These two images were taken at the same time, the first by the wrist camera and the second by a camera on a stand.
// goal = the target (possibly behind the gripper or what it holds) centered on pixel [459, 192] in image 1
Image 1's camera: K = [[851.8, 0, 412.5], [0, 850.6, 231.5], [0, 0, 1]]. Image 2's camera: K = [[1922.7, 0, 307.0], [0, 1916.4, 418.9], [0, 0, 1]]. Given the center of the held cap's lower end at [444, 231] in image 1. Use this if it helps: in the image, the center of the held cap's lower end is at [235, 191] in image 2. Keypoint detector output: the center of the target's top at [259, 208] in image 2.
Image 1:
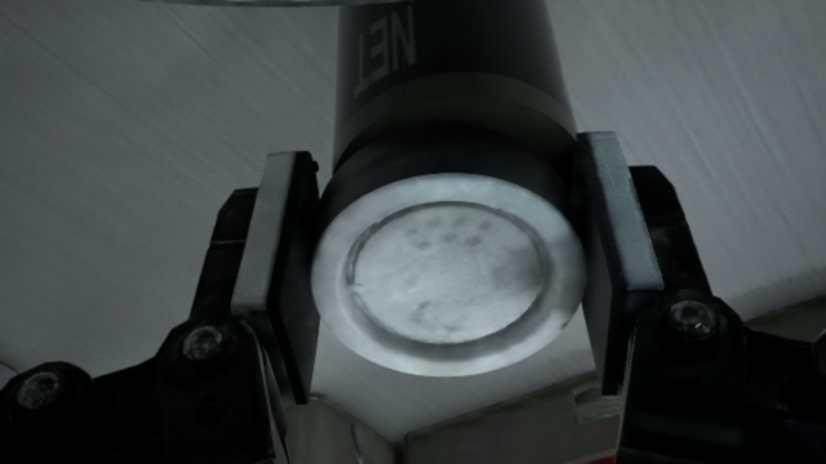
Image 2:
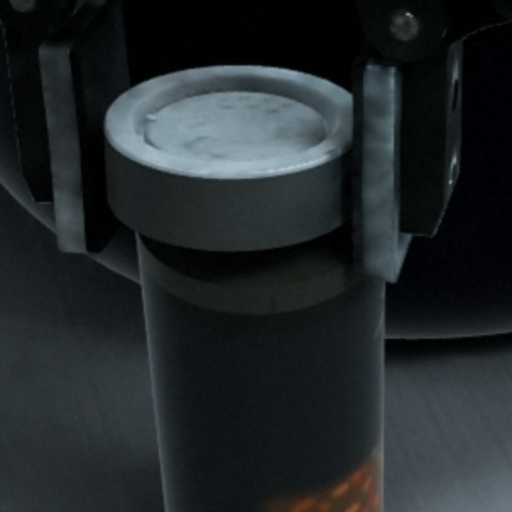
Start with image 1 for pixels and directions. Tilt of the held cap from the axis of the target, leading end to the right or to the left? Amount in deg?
0°

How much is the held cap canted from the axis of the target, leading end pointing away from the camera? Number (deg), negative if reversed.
+10

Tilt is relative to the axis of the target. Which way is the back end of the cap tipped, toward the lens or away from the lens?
Toward the lens

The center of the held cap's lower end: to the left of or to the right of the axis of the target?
Left

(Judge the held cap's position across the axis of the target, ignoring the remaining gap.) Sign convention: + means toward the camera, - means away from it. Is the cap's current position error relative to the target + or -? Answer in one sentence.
The error is -.

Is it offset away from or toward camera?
Away
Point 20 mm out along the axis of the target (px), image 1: [467, 294]
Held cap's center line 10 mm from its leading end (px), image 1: [446, 275]
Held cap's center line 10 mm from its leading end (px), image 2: [234, 133]
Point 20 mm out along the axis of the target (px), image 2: [252, 104]
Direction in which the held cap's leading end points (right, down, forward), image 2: [0.00, 0.84, 0.55]
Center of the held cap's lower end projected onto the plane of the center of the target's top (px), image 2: [237, 218]
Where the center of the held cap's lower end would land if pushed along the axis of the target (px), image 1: [442, 206]

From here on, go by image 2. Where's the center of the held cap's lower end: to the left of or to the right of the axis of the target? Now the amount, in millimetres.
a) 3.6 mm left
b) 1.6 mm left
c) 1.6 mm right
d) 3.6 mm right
a

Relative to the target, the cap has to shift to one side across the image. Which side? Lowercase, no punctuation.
right
